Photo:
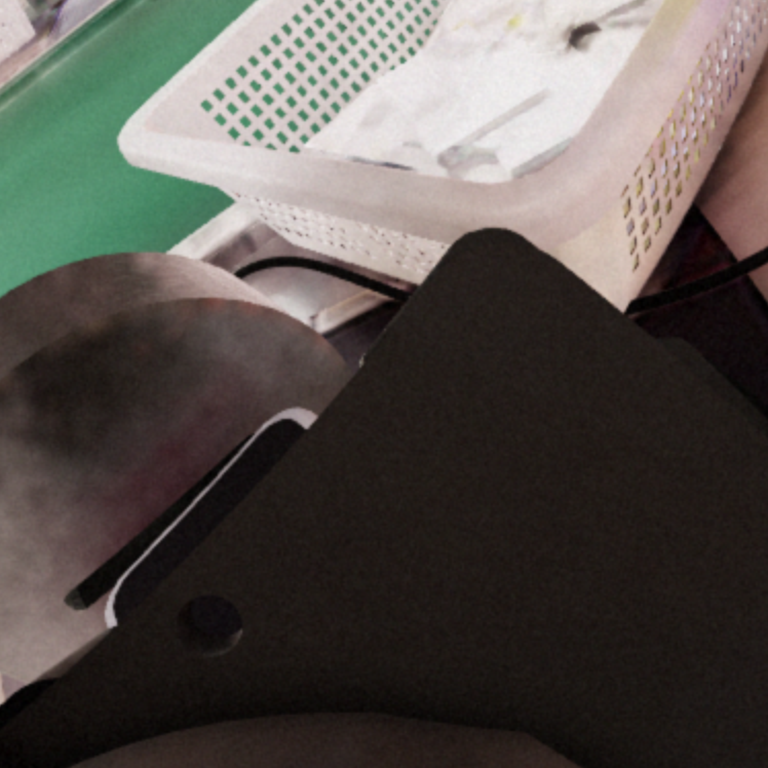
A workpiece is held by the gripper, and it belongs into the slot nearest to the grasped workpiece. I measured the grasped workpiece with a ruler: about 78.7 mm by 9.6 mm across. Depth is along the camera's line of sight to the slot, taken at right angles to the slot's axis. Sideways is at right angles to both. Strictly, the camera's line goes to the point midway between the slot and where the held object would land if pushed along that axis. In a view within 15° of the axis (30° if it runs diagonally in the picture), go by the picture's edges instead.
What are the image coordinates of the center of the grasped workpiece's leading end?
(201, 507)

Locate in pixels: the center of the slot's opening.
(166, 526)

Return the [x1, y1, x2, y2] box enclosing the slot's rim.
[65, 433, 267, 609]

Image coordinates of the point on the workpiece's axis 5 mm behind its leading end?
(206, 515)

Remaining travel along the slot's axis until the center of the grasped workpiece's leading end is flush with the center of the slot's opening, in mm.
18.0 mm

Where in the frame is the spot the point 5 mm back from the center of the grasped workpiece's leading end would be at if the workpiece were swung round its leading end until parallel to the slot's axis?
(209, 517)

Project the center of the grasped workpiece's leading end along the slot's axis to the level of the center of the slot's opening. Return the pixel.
(176, 474)

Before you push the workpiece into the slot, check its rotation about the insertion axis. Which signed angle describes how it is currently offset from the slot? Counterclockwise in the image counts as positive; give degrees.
+6.0°

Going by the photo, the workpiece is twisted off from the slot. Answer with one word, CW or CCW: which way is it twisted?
CCW

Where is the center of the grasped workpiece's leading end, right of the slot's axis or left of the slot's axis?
Right

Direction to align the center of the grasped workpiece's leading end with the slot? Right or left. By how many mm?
11.4 mm left

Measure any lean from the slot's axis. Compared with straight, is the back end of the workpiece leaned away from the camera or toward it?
Toward the camera

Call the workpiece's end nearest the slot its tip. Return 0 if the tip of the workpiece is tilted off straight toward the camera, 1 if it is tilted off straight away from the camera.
1

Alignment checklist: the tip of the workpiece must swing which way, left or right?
left

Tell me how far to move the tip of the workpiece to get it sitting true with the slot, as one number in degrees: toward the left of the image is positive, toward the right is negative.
2.3°

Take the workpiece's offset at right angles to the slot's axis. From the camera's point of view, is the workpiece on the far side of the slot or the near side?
The near side
